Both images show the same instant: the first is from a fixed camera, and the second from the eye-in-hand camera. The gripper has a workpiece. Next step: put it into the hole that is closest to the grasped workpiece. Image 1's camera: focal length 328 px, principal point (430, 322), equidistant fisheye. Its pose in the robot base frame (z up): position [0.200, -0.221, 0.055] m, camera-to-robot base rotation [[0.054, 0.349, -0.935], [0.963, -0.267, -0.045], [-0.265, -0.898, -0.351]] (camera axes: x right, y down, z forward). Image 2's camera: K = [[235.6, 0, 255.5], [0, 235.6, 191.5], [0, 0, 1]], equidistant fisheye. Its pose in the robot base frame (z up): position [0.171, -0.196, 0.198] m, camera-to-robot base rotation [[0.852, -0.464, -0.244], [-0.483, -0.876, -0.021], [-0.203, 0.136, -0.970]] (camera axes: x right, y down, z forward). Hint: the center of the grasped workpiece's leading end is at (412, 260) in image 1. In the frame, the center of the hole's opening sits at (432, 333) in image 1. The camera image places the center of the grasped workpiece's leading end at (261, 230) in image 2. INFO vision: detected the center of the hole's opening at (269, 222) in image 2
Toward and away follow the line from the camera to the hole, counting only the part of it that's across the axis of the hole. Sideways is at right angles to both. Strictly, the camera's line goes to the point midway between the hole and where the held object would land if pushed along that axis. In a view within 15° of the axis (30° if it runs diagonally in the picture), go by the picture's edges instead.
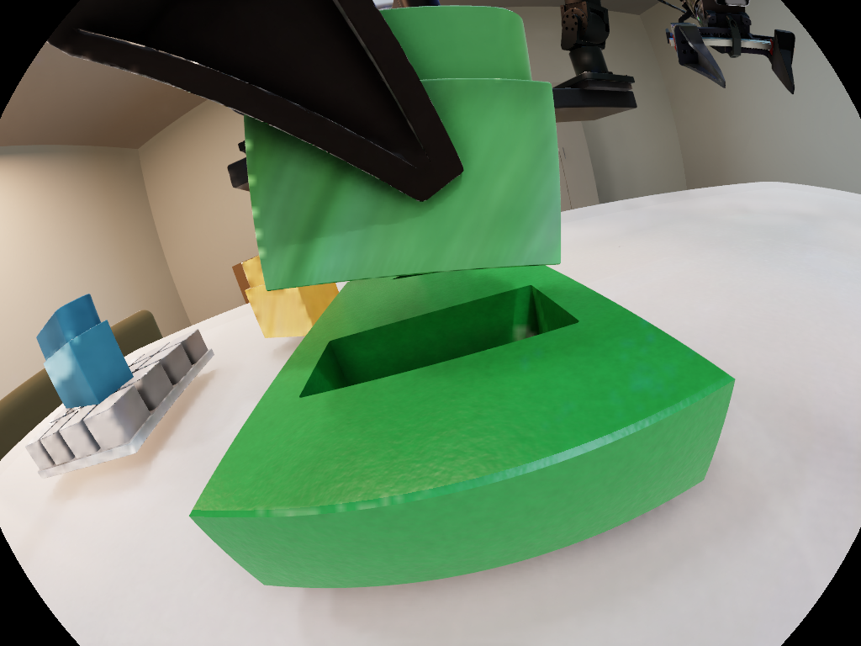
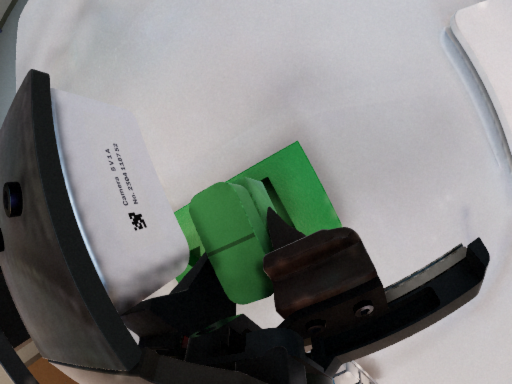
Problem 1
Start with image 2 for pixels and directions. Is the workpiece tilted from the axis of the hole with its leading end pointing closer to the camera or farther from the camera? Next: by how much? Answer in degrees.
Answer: 6° farther
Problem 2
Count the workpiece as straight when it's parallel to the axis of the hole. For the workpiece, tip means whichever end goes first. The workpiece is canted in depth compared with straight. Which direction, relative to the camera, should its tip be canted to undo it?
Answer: Toward the camera
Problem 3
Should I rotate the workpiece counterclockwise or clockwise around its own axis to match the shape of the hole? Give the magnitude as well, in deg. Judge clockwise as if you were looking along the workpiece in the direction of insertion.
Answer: 1° counterclockwise
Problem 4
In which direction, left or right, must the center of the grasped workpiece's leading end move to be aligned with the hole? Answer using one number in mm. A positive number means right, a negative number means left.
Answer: 1.9
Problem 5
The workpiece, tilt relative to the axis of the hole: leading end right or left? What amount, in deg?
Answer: 9° right
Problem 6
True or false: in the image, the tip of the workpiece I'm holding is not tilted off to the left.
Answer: True
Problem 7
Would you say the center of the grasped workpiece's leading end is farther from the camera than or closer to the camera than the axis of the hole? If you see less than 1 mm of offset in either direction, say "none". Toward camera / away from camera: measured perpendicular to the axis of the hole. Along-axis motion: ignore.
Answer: Farther
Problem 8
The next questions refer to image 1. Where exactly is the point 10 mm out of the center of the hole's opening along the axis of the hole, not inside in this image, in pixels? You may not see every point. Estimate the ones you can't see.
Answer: (420, 295)
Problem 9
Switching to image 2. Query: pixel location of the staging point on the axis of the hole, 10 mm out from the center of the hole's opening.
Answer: (267, 225)
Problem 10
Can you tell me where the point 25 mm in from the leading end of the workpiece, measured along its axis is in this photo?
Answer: (250, 235)
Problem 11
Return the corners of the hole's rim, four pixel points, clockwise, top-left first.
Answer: (232, 196), (267, 176), (306, 248), (270, 264)
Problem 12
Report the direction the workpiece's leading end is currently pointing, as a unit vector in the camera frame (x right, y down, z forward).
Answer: [0.28, 0.04, 0.96]
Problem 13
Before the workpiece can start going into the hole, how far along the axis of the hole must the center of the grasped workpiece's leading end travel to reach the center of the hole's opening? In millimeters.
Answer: 18.0 mm
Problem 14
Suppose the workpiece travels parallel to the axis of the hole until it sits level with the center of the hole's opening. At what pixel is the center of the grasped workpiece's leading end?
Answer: (265, 224)
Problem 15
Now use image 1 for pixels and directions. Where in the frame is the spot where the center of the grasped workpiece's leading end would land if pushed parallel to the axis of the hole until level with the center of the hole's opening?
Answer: (431, 328)
